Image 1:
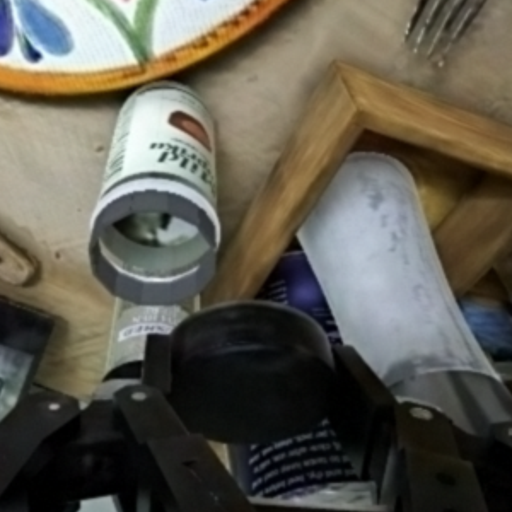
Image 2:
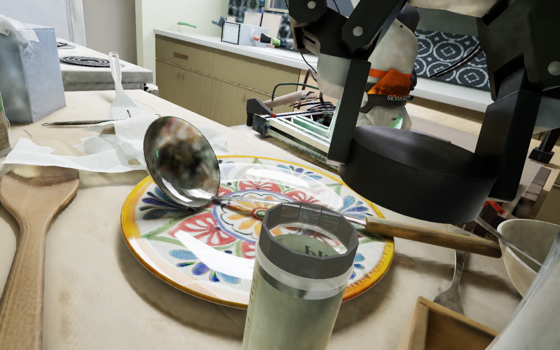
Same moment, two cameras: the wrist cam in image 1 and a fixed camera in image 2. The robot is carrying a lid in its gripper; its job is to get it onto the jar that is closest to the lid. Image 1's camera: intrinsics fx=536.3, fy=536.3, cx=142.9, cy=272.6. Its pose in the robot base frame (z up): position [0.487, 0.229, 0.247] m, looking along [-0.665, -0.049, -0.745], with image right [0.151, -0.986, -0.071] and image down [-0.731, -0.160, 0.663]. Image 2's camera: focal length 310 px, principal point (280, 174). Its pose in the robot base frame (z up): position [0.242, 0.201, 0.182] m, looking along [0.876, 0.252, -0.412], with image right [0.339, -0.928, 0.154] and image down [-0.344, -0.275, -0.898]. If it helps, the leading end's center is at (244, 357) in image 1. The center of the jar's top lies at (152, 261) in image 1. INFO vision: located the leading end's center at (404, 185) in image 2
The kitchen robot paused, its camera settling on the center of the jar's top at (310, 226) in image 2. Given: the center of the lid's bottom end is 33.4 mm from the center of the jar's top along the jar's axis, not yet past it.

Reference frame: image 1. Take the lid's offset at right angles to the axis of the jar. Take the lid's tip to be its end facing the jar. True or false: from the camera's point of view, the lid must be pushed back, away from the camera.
False
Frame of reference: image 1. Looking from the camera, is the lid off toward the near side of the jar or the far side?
Far side
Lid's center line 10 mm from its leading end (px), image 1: (247, 383)
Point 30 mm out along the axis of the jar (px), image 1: (146, 324)
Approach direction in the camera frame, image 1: [0.07, -0.66, 0.74]
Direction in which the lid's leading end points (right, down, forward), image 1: [0.06, -0.66, 0.75]
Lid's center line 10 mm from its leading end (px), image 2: (413, 161)
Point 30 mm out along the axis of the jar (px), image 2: (324, 167)
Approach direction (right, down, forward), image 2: [-0.15, 0.90, 0.41]
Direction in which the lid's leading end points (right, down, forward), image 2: [-0.17, 0.89, 0.41]
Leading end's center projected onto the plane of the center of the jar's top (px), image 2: (379, 254)
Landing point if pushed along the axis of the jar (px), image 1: (238, 284)
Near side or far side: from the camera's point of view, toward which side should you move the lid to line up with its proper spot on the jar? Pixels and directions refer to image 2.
Far side
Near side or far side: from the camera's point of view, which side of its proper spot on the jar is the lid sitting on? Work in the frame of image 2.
Near side
